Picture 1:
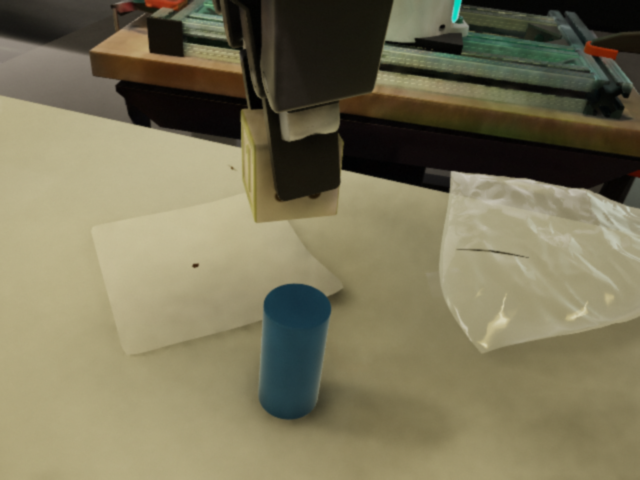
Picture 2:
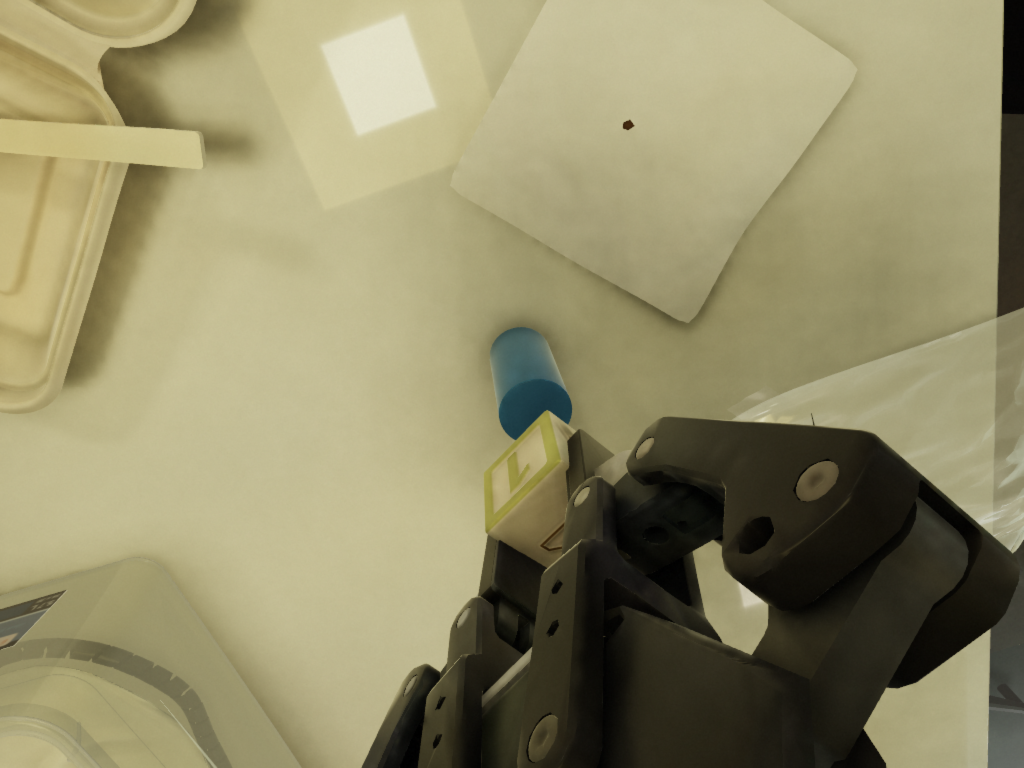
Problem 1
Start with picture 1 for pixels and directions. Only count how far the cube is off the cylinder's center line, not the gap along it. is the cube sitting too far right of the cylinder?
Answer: no
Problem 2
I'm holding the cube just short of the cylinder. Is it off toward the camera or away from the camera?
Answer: It's off away from the camera.
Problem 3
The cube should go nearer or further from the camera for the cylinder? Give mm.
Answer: Nearer, 2.3 mm.
